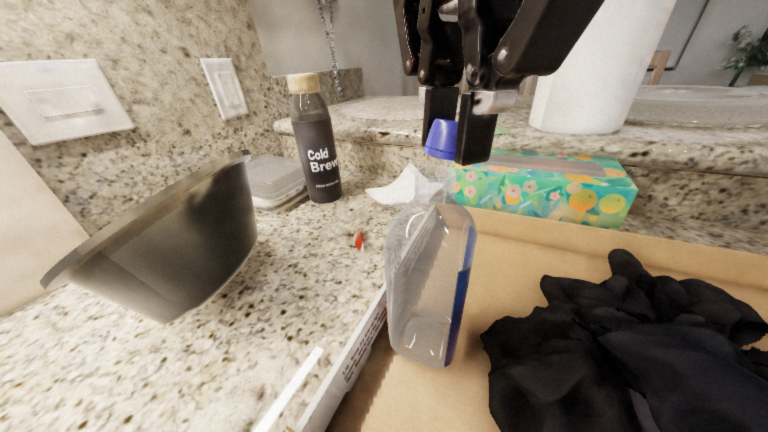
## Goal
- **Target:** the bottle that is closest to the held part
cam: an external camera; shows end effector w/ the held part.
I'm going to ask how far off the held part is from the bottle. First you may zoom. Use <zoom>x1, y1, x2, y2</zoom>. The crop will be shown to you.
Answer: <zoom>370, 100, 500, 230</zoom>
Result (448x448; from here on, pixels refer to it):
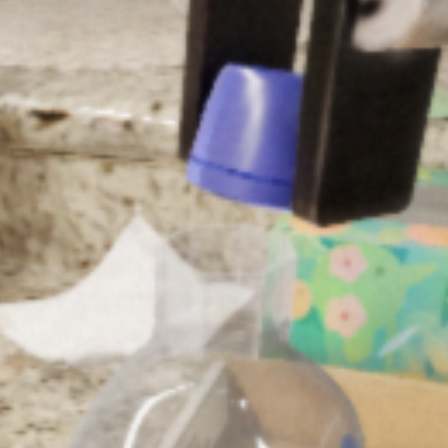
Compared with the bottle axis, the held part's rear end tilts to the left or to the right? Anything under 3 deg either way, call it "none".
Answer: Right
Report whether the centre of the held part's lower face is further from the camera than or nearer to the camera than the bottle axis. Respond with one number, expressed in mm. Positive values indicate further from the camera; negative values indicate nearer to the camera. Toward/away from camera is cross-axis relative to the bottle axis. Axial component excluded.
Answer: +13
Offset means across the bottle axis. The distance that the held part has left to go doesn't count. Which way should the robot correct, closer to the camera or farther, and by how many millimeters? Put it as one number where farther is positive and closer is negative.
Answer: -13 mm
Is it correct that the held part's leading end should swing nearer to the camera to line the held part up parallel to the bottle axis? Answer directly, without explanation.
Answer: No
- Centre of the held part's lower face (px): [267, 195]
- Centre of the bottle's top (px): [224, 248]
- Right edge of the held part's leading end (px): [353, 211]
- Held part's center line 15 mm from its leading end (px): [288, 113]
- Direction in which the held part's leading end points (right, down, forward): [-0.14, 0.90, 0.42]
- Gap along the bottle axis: 5 mm
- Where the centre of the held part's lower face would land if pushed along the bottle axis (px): [265, 223]
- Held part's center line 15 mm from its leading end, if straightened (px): [273, 114]
